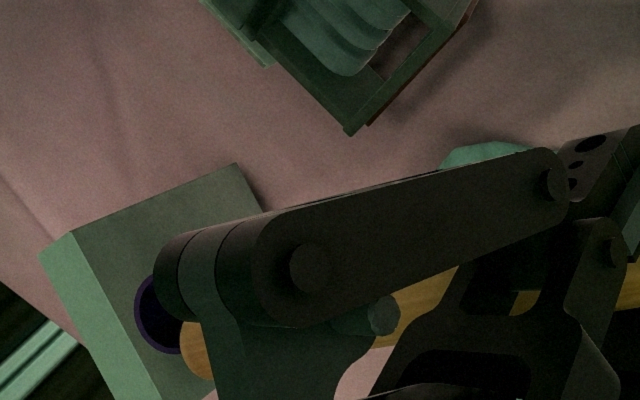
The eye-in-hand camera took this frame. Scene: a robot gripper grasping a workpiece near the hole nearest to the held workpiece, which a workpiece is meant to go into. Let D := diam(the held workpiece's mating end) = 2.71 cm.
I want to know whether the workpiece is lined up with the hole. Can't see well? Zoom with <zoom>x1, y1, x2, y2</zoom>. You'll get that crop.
<zoom>40, 170, 270, 400</zoom>
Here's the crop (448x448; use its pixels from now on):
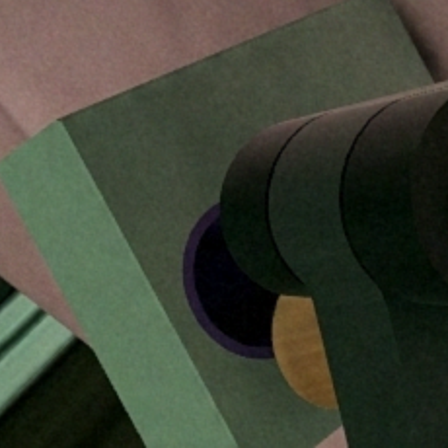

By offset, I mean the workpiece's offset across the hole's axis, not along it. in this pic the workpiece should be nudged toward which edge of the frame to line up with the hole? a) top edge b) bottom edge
a

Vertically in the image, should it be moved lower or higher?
Higher

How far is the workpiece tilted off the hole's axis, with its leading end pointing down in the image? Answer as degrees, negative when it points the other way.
-4

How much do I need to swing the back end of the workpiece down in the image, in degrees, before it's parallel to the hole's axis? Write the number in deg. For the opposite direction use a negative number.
-4
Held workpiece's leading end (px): (326, 335)
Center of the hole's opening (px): (259, 275)
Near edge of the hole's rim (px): (197, 296)
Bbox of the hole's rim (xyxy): [193, 205, 319, 347]
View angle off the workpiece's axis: 40 degrees
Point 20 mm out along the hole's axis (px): (315, 251)
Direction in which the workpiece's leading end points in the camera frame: [-0.75, 0.29, 0.60]

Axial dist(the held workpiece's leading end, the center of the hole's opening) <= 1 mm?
No
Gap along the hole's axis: 14.7 mm
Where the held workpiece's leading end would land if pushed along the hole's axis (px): (283, 350)
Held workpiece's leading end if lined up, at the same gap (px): (300, 257)
